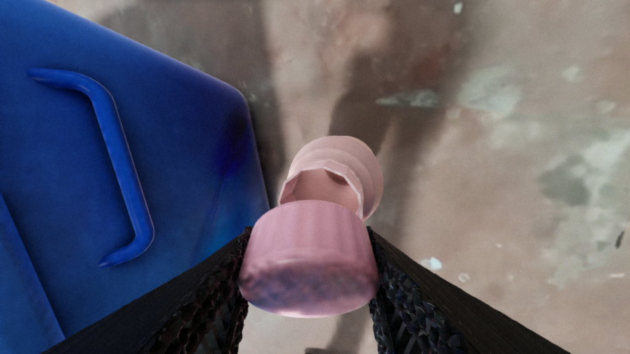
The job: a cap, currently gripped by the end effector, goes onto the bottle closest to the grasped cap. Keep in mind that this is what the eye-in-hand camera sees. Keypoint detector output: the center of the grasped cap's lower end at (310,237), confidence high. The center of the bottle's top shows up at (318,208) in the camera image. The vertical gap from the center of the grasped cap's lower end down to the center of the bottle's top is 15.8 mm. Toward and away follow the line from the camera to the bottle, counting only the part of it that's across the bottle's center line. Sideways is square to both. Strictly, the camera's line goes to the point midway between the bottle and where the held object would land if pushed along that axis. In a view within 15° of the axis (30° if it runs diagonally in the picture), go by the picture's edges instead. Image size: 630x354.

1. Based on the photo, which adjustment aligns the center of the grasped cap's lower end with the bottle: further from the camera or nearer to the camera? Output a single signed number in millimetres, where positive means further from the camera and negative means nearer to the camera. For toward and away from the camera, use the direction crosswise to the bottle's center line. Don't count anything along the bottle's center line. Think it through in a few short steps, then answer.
Leading end at (310,237), bottle at (318,208)
Gap along the axis ≈ 15.8 mm
Pushed straight on, it lands at (317,223)
Its miss has a component of 12.6 px further from the camera
Scale that way ≈ 1.64 px/mm
Offset = 12.6 / 1.64 = 7.7 mm
So: -7.7

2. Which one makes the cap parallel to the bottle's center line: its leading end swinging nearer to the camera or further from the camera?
further

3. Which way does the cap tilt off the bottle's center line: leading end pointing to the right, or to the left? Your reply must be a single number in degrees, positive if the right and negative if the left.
-24
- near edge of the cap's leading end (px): (339,202)
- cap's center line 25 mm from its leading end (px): (309,293)
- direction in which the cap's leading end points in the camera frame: [-0.01, -0.61, 0.79]
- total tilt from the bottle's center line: 29°
